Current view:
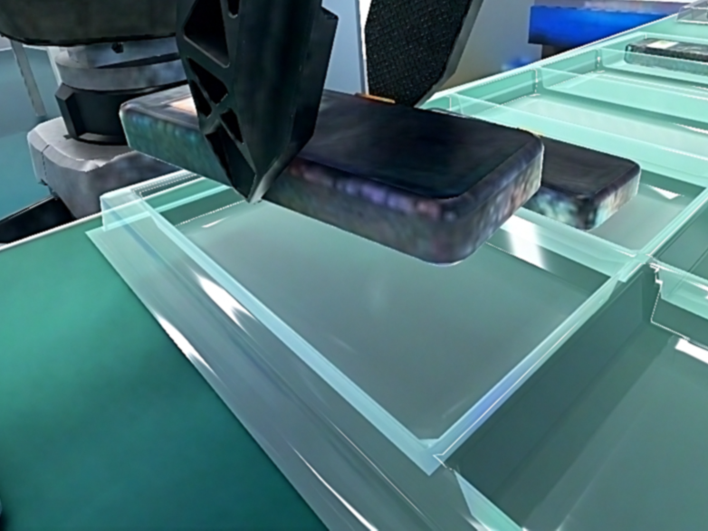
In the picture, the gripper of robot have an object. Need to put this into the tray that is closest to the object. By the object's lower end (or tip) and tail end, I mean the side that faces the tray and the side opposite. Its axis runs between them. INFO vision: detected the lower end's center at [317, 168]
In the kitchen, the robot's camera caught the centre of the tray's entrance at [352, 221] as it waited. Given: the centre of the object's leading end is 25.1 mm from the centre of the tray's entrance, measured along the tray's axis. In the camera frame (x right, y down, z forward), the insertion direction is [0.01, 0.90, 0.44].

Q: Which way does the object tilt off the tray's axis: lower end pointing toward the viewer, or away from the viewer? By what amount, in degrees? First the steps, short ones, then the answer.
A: If it were straight, the object would be seen about 66° from end-on
It's seen about 66° from end-on
Its tail end leans 66 - 66 = 0°
Final answer: 0 degrees
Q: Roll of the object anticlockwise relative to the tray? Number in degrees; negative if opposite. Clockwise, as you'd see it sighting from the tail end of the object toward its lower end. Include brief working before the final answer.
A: Across its lower end, its midline runs from [253, 200] to [368, 142]
Matched to the tray, that would run from [243, 195] to [377, 145]
So it's rolled about 11° anticlockwise
Final answer: 11
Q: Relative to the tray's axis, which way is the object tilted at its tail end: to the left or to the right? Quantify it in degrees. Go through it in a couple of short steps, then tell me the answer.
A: Lower end at [317, 168]
10 mm back along its center line: [313, 134]
If it were straight, that would be at [313, 133]
The difference has a component of 0.0 px to the right
At about 3.84 px/mm, that's 0.0 / 3.84 = 0.0 mm
Its tail end leans asin(0.0 / 10) = 0° that way
Final answer: 0 degrees
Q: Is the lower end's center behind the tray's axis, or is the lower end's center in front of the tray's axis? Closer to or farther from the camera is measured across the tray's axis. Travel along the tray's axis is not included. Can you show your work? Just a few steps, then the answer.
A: Lower end at [317, 168], tray at [352, 221]
Gap along the axis ≈ 25.1 mm
Pushed straight in, it lands at [326, 245]
Its miss has a component of 20.5 px toward the viewer
Scale that way ≈ 1.67 px/mm
Offset = 20.5 / 1.67 = 12.3 mm
Final answer: in front
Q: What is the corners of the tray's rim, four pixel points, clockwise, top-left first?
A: [133, 193], [323, 133], [633, 257], [428, 450]
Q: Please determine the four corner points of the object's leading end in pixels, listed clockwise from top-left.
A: [126, 151], [246, 110], [542, 188], [453, 278]
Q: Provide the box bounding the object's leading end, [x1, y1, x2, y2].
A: [126, 110, 542, 278]
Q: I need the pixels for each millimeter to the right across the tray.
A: 3.2
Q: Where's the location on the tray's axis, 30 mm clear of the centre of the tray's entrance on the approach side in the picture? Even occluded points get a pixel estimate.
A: [344, 133]
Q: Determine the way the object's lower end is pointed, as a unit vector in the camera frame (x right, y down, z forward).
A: [0.01, 0.89, 0.45]
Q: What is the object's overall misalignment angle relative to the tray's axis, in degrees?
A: 1 degree
